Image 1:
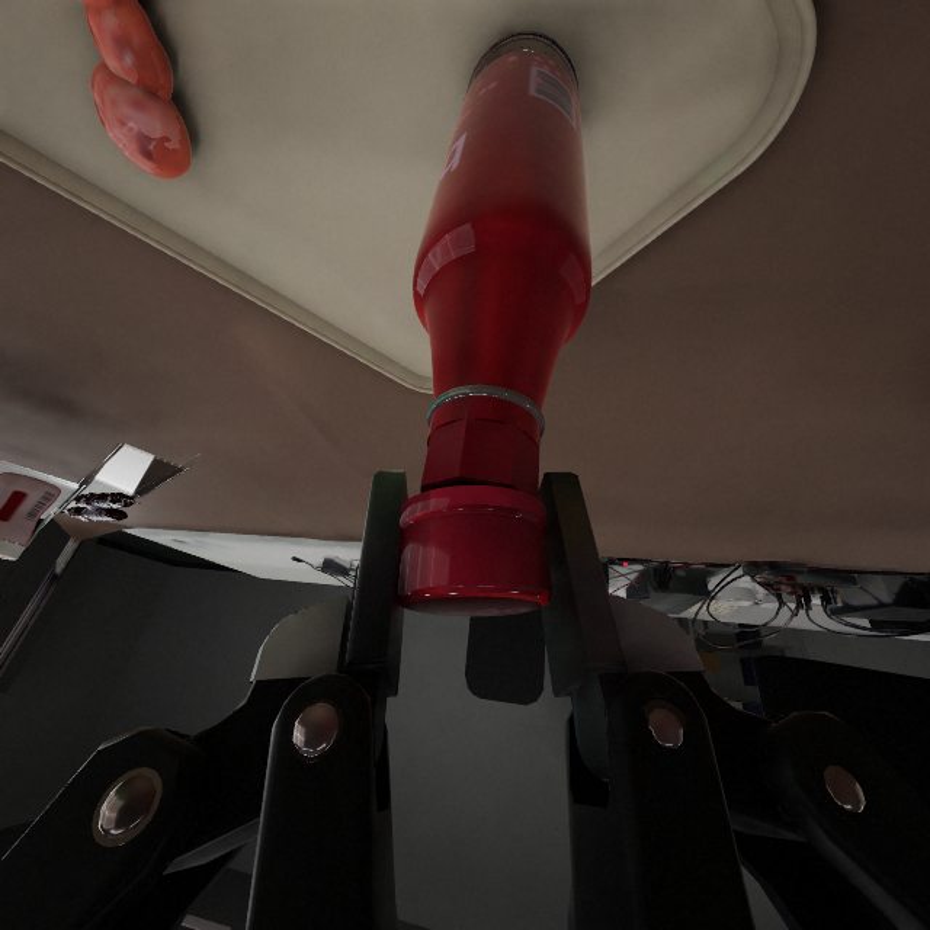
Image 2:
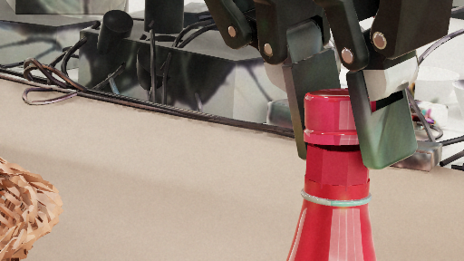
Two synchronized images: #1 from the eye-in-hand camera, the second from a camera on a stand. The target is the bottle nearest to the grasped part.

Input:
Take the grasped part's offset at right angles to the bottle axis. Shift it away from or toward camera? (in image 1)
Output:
Toward

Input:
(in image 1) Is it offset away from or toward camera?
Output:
Away

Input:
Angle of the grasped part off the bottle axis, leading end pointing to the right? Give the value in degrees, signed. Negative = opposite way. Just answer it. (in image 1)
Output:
-7

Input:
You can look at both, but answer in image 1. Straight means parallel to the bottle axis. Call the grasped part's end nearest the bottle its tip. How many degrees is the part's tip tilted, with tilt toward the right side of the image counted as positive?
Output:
-7°

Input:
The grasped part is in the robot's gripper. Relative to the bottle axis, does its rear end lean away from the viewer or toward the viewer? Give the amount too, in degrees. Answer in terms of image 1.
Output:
0°
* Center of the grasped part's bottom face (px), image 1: (472, 516)
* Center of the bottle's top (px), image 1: (476, 504)
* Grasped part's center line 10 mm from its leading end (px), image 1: (472, 566)
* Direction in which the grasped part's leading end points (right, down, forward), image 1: [0.00, -0.88, 0.47]
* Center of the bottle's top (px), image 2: (339, 144)
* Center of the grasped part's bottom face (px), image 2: (343, 139)
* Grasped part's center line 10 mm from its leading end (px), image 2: (343, 112)
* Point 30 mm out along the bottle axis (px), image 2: (344, 64)
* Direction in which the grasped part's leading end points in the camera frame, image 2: [0.03, 0.99, 0.13]
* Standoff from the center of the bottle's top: 2 mm
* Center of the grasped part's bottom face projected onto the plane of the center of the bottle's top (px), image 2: (343, 144)
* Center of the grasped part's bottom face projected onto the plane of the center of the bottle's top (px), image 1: (473, 506)

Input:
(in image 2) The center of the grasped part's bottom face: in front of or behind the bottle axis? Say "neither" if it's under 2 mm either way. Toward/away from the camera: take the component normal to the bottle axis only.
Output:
neither
